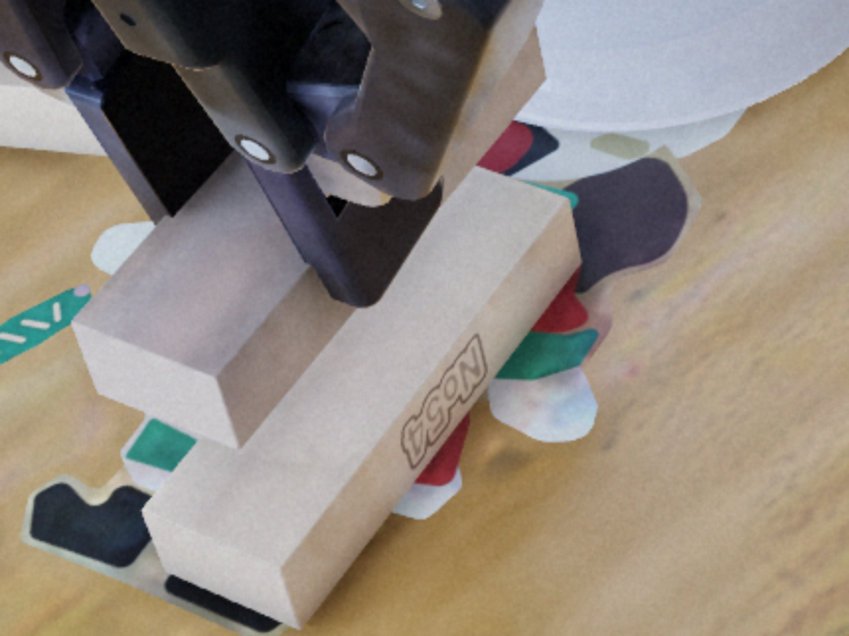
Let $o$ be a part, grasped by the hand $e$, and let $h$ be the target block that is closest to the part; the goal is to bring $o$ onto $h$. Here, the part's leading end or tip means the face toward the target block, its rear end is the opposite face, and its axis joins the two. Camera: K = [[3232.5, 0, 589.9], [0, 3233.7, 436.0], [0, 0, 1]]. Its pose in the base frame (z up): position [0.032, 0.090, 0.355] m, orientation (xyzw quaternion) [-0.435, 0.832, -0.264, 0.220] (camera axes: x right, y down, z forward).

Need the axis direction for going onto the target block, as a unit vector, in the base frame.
[0.00, 0.00, -1.00]
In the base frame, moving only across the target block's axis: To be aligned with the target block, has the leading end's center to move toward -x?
Yes
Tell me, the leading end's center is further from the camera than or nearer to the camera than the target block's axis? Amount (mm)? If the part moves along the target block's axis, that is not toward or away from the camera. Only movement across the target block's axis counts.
1.6 mm further
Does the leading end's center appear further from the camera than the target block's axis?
Yes
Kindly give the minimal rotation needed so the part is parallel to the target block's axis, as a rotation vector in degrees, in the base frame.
[-1, -1, 0]
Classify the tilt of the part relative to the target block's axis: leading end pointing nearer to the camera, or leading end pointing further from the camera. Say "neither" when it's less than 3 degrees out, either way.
neither
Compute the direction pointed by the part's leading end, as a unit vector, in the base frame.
[-0.02, 0.01, -1.00]
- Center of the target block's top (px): [361, 349]
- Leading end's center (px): [329, 231]
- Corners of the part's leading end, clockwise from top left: [409, 34], [548, 79], [240, 451], [96, 394]
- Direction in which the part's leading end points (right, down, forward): [0.14, 0.65, 0.75]
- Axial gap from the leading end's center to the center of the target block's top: 22.9 mm
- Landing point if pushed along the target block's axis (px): [361, 340]
